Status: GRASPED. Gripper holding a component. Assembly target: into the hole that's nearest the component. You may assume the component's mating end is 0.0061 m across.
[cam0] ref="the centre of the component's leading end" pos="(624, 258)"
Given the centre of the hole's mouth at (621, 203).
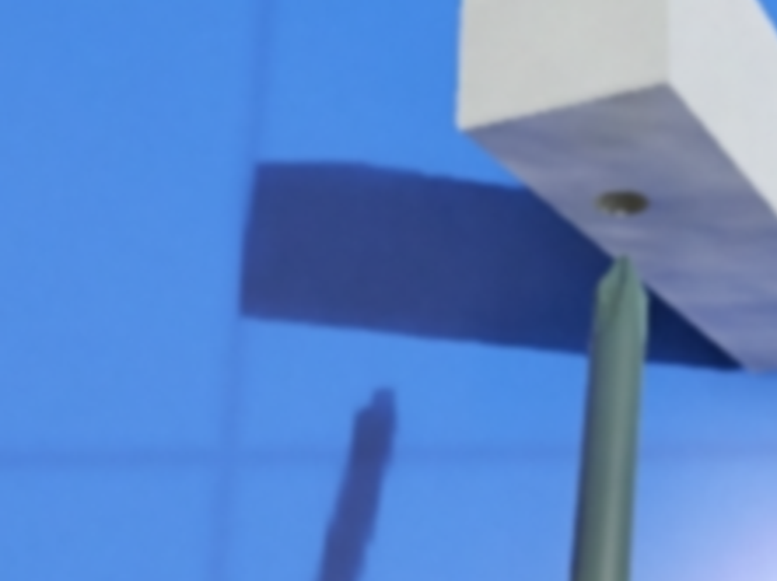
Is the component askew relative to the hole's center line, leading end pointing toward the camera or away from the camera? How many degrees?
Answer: Away, 11 degrees
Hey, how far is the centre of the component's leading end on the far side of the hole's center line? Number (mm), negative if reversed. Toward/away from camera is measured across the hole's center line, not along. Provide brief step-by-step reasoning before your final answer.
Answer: Leading end at (624, 258), hole at (621, 203)
Gap along the axis ≈ 9.8 mm
Pushed straight in, it lands at (623, 180)
Its miss has a component of 22.6 px toward the camera
Scale that way ≈ 3.61 px/mm
Offset = 22.6 / 3.61 = 6.3 mm
So: -6.3
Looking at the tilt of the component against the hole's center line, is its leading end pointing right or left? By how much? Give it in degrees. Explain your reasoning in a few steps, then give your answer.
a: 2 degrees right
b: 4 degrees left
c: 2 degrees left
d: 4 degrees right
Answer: Leading end at (624, 258)
30 mm back along its center line: (606, 499)
If it were straight, that would be at (624, 517)
The difference has a component of 17.7 px left
At about 9.48 px/mm, that's 17.7 / 9.48 = 1.9 mm
Its tail end leans asin(1.9 / 30) = 4° that way, so its leading end points right
So: d
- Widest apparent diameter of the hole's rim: 57 px
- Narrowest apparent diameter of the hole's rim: 24 px
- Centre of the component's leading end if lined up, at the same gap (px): (621, 278)
